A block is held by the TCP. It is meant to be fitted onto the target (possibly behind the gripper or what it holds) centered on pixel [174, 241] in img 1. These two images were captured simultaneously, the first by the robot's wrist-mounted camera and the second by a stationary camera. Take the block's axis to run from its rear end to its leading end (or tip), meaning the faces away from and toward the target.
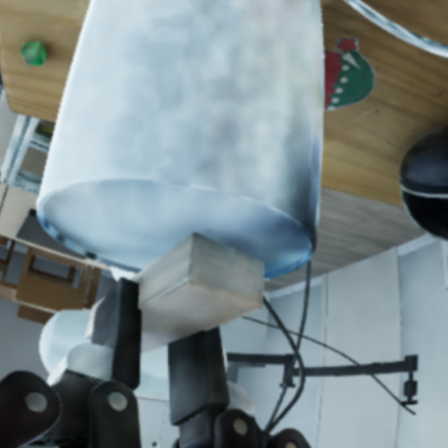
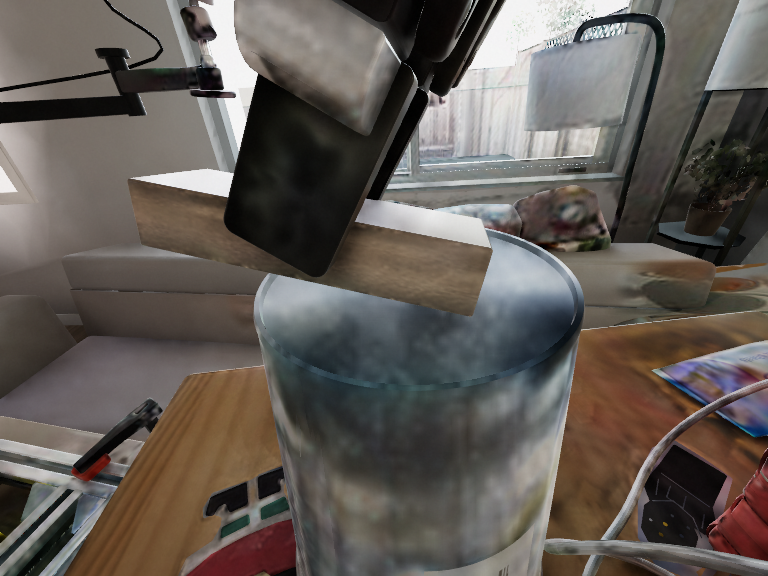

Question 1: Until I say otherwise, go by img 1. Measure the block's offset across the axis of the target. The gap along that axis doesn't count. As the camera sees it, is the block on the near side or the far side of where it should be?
the far side
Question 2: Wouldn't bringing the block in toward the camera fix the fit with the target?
Yes
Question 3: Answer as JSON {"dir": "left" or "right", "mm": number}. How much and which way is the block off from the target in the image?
{"dir": "left", "mm": 1}
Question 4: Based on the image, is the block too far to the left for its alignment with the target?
Yes
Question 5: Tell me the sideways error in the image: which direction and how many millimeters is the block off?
Left, 1 mm
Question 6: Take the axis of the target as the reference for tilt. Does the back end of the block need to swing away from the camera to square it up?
Yes
